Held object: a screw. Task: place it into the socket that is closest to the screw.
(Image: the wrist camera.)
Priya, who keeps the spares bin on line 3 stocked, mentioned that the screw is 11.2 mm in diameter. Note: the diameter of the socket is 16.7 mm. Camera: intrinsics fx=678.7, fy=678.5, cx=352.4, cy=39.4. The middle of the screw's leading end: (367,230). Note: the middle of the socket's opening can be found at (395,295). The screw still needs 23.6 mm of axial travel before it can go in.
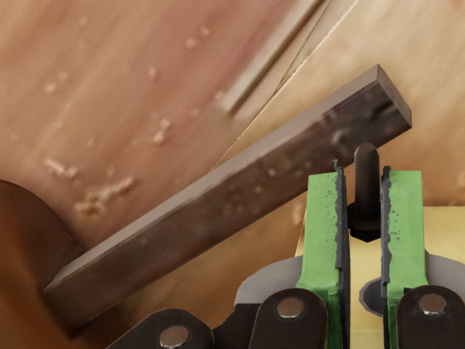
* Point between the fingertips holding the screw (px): (367,207)
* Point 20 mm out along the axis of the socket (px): (394,223)
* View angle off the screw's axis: 50°
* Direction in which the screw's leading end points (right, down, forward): [0.02, 0.91, 0.40]
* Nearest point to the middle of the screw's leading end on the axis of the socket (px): (394,209)
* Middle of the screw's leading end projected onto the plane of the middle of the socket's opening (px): (369,320)
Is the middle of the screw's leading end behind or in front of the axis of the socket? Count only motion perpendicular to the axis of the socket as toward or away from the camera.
In front
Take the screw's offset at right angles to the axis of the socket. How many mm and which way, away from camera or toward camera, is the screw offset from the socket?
10.0 mm toward the camera.
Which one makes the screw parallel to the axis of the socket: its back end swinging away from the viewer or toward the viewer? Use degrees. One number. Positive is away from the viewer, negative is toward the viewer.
11
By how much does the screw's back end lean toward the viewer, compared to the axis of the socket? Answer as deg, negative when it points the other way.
11
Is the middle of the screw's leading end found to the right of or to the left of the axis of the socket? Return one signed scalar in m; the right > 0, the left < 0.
-0.0065
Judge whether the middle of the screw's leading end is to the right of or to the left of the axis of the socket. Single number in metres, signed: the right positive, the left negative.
-0.0065
